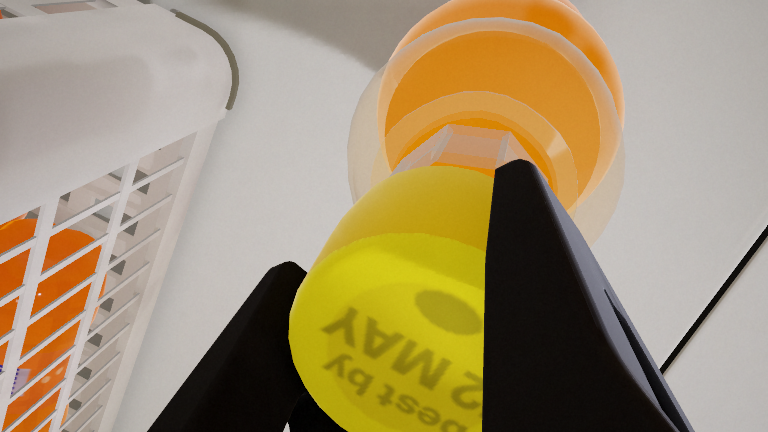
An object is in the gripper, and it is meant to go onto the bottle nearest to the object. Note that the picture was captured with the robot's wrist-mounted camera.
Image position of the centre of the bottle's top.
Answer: [457, 235]
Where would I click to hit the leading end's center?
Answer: [445, 270]
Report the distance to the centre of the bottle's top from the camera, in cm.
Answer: 8.7 cm
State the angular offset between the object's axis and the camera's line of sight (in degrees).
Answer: 30
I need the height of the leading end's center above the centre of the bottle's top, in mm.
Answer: 5
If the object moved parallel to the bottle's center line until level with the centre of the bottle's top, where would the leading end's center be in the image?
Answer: [450, 255]
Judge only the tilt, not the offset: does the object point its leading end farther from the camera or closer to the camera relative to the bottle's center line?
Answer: closer
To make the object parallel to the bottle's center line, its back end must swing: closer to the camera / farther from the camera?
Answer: closer
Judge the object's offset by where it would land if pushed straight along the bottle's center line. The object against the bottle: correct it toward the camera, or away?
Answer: toward the camera
